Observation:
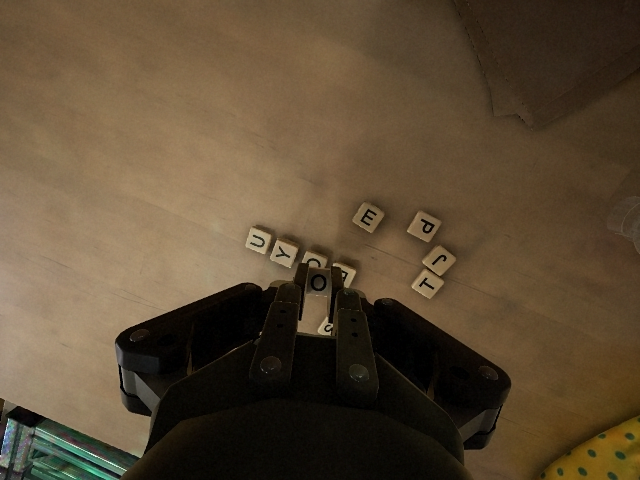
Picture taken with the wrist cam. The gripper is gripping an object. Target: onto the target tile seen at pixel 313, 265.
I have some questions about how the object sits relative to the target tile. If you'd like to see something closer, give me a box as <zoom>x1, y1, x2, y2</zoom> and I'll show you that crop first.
<zoom>270, 220, 370, 320</zoom>
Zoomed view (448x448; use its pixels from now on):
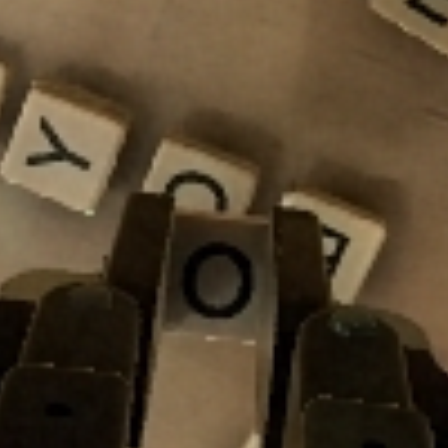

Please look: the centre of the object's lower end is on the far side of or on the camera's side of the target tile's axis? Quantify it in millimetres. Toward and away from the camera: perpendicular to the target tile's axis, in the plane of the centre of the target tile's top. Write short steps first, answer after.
Leading end at [217, 272], target tile at [193, 201]
Gap along the axis ≈ 31.0 mm
Pushed straight on, it lands at [237, 202]
Its miss has a component of 13.4 px towards the camera
Scale that way ≈ 5.18 px/mm
Offset = 13.4 / 5.18 = 2.6 mm
Answer: Camera's side, 2.6 mm

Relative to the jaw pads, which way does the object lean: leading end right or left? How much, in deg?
Can't tell exactly from this view: somewhere between 8° left and 29° right. I'd look again from closer, or from another side.

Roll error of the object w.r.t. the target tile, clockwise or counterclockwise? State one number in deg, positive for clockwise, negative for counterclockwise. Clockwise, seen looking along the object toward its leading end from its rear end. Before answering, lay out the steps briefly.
Across its leading end, its midline runs from [157, 265] to [278, 279]
Matched to the target tile, that would run from [161, 248] to [274, 295]
So it's rolled about 16° counterclockwise
Answer: -16

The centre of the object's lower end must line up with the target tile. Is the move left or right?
Left

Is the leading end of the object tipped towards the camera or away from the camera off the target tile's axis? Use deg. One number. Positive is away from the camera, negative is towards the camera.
9

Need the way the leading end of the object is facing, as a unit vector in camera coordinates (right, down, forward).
[0.05, -0.11, 0.99]

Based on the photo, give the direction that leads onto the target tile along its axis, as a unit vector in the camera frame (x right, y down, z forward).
[0.11, -0.26, 0.96]

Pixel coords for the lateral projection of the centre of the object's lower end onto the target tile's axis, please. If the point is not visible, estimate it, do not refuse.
[166, 271]
